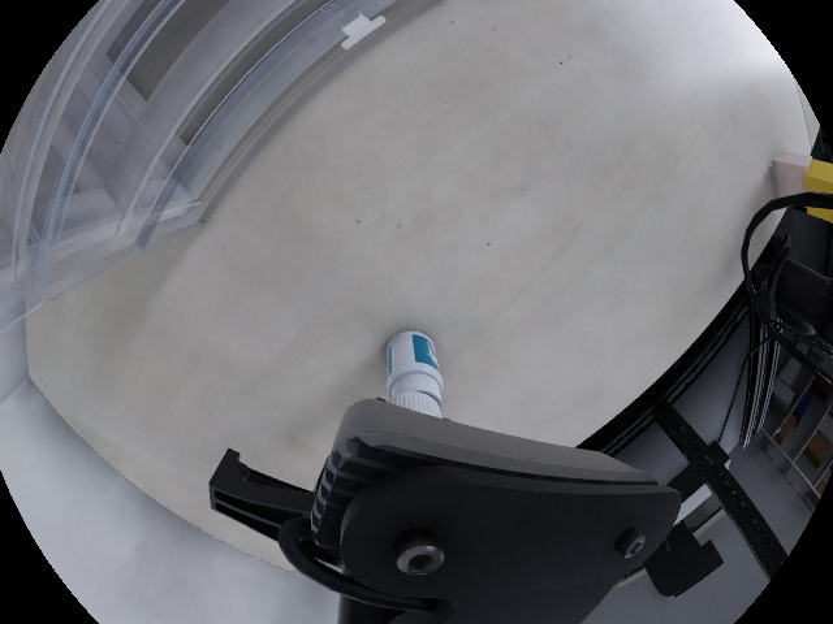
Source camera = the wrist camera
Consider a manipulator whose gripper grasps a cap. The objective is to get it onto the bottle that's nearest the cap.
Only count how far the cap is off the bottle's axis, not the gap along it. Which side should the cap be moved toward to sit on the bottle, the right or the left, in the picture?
right
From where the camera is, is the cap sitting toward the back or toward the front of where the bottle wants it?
back
